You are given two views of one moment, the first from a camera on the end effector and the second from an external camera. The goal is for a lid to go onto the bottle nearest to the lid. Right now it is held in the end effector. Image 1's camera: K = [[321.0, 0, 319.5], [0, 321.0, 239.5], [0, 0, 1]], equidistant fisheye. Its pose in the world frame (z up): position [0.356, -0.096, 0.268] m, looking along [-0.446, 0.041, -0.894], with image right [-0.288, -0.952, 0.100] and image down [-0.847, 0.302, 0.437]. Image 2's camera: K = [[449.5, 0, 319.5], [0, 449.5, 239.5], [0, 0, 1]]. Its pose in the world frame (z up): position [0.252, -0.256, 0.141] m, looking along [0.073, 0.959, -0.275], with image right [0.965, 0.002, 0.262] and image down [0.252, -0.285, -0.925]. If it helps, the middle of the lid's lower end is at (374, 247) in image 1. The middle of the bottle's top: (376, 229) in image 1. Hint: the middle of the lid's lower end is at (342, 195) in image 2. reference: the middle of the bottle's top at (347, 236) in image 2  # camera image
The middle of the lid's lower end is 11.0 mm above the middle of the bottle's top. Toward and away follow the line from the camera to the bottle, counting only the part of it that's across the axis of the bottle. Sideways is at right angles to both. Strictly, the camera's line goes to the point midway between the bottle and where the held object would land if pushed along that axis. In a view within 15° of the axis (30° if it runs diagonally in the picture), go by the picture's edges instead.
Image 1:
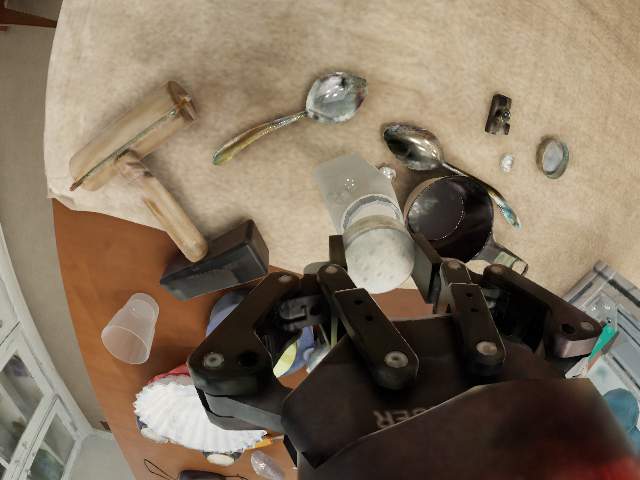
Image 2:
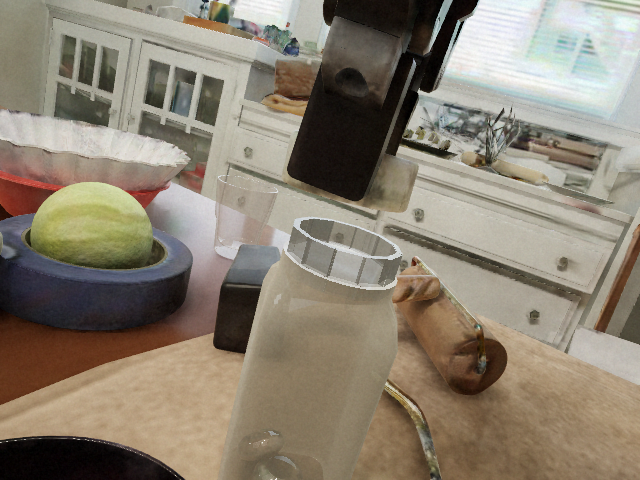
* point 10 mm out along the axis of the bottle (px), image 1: (380, 237)
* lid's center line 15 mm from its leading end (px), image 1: (379, 262)
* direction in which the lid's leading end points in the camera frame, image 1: [-0.02, -0.48, 0.88]
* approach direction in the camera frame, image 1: [-0.10, -0.44, 0.89]
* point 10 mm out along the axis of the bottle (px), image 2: (357, 205)
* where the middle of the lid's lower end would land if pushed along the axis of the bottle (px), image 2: (333, 228)
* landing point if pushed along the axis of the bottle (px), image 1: (369, 239)

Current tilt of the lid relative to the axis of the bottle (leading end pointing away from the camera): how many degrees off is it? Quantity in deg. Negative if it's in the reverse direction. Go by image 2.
-5

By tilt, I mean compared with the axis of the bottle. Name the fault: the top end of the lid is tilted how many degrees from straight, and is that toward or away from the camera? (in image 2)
5 degrees away from the camera

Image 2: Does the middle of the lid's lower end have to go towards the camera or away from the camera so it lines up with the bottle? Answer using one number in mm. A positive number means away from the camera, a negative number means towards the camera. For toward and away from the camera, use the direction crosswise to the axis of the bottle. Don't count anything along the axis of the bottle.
-4.3

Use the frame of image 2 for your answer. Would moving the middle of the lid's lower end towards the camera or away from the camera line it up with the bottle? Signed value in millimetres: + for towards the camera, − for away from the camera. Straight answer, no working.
4.3
